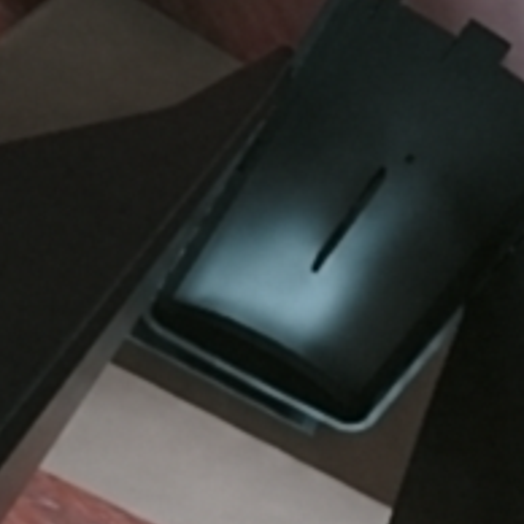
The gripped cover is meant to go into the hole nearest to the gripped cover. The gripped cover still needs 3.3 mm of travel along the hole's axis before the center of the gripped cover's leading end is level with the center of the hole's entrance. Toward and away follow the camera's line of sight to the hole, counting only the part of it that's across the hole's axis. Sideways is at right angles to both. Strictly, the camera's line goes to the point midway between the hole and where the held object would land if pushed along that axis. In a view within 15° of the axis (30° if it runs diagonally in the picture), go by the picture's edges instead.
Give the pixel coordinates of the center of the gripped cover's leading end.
(254, 363)
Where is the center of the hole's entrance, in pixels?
(198, 332)
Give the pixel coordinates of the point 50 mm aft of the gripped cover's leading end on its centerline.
(447, 98)
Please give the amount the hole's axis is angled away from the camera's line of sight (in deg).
32°
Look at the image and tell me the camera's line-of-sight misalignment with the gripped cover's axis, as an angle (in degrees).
47°
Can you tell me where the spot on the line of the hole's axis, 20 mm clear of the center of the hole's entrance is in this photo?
(250, 261)
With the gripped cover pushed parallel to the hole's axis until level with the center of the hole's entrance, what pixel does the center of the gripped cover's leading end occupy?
(245, 374)
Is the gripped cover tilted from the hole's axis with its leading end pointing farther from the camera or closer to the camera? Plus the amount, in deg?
Closer, 14°
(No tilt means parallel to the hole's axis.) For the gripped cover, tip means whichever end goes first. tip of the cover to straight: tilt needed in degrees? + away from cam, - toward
+14°
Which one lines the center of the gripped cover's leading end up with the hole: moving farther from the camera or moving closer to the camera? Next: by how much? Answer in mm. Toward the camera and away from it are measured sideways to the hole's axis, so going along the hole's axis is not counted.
Farther, 0.5 mm
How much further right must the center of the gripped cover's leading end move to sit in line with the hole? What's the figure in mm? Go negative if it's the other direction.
-9.1
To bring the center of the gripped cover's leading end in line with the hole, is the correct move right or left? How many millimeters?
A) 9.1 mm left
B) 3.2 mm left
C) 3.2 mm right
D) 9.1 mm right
A
